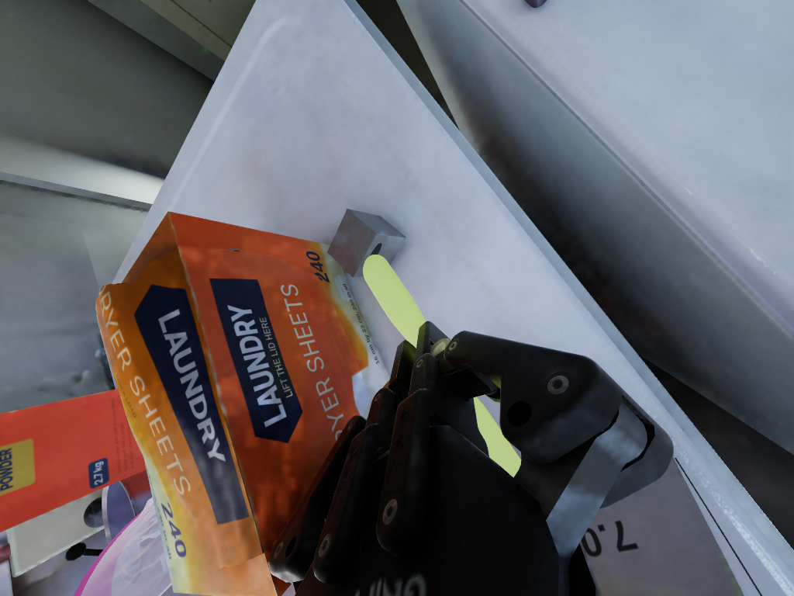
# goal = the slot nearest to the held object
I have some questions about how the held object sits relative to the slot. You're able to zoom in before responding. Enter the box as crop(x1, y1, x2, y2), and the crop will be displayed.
crop(320, 200, 480, 360)
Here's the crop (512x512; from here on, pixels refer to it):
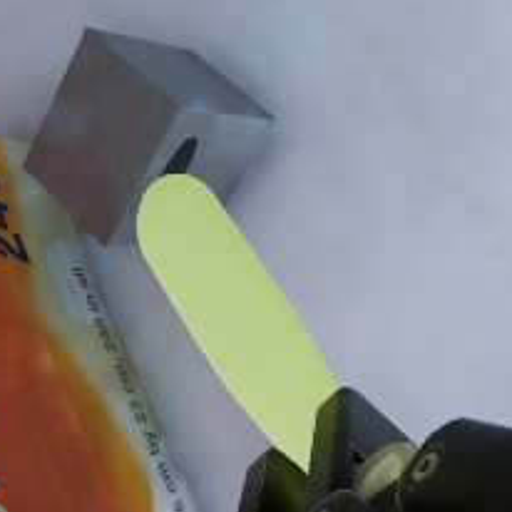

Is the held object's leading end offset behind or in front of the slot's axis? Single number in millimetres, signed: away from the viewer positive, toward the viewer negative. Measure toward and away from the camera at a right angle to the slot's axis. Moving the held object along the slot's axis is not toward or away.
-7

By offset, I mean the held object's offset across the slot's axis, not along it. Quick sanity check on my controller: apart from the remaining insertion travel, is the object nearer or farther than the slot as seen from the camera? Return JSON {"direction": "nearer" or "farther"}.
{"direction": "nearer"}

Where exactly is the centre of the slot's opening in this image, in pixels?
(169, 180)

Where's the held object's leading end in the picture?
(152, 185)

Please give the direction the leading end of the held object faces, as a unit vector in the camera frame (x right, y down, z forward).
[-0.52, -0.80, 0.31]

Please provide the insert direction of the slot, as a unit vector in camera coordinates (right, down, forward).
[-0.68, -0.64, 0.34]

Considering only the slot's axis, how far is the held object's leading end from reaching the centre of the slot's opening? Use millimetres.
2 mm

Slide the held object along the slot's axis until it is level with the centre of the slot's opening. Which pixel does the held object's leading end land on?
(147, 181)

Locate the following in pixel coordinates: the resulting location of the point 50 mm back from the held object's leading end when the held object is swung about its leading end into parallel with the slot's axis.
(318, 338)
